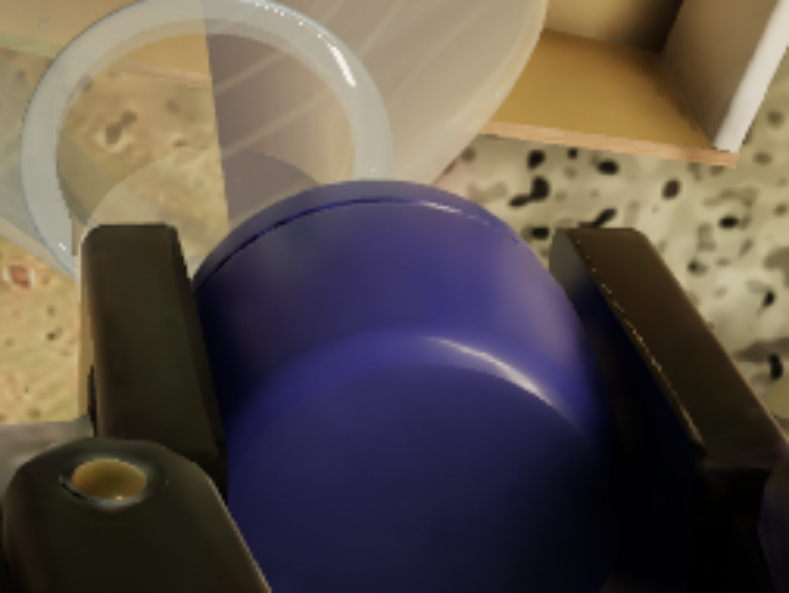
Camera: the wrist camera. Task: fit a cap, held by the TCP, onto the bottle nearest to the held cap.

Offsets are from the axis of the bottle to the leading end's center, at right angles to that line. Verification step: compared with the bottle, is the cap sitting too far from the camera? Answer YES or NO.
NO
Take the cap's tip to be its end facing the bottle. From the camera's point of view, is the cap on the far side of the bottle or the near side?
The near side
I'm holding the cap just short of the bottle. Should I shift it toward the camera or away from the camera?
I should shift it away from the camera.
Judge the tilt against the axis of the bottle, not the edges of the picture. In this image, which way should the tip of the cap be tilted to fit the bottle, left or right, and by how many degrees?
Right, 2 degrees
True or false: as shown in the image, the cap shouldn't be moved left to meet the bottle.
False
